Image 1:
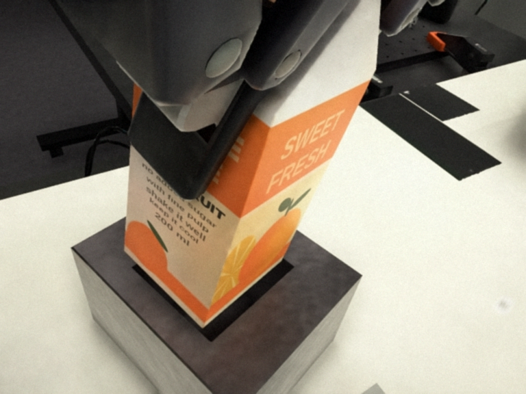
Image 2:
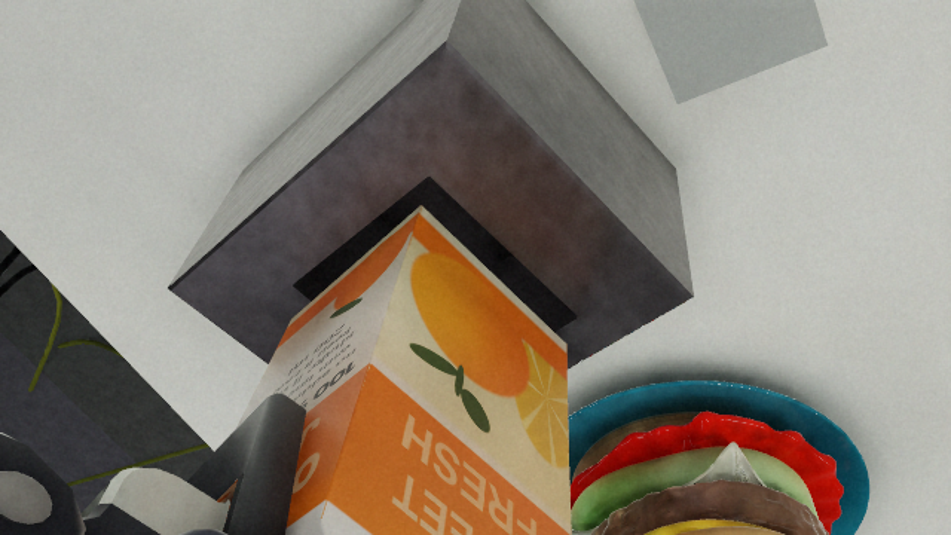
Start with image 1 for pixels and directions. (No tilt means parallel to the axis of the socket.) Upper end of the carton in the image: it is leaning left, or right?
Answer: right
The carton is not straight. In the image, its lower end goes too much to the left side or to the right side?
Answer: left
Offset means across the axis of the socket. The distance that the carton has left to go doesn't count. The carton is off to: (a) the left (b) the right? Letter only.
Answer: a
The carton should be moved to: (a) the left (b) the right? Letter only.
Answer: b
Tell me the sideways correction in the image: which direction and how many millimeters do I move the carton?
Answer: Right, 3 mm
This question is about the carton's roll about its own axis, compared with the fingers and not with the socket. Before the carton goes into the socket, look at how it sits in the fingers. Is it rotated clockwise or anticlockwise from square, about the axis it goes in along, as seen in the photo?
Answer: It's rotated clockwise from square.
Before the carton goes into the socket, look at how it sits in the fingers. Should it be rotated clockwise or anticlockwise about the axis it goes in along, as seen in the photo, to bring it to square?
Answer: It should be rotated anticlockwise.
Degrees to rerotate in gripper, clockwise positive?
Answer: -3°
